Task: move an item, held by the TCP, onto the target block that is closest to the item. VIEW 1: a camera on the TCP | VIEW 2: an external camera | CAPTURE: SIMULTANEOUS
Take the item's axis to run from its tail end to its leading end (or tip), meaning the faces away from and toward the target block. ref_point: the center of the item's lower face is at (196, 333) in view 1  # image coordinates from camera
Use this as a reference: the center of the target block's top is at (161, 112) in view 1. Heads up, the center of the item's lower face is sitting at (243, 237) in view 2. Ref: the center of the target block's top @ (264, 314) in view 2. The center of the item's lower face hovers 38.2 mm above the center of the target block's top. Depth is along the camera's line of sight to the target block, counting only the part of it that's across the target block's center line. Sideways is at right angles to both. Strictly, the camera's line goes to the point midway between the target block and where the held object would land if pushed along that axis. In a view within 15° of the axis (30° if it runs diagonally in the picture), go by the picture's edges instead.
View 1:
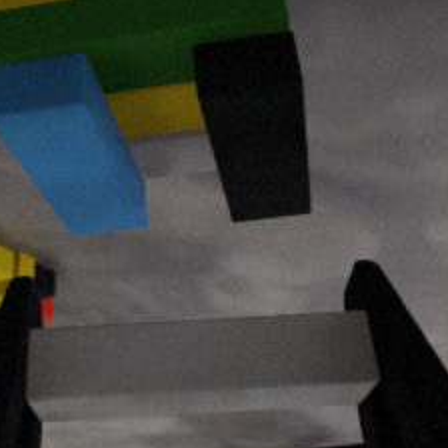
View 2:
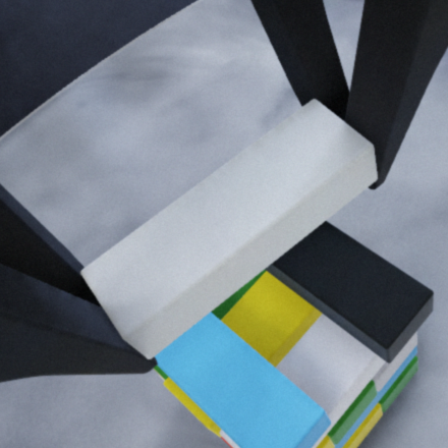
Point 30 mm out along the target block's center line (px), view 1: (172, 274)
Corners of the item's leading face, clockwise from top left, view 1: (28, 327), (366, 308), (347, 338), (42, 355)
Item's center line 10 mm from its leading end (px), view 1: (201, 402)
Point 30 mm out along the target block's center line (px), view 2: (228, 255)
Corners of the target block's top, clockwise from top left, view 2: (265, 269), (315, 307), (264, 364), (215, 321)
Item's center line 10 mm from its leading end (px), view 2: (227, 207)
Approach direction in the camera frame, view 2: [0.20, 0.51, 0.84]
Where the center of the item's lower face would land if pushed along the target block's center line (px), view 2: (286, 318)
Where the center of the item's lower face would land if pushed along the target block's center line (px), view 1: (179, 123)
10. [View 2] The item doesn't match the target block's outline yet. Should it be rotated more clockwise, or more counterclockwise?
It should be rotated more counterclockwise.
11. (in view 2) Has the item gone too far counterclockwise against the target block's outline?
No
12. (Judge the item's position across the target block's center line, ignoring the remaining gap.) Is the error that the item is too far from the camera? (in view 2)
No
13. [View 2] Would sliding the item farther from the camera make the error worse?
No
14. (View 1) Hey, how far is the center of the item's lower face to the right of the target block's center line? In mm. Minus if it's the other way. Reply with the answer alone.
3.2
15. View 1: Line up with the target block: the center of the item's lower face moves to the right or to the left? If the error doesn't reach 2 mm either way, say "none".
Left
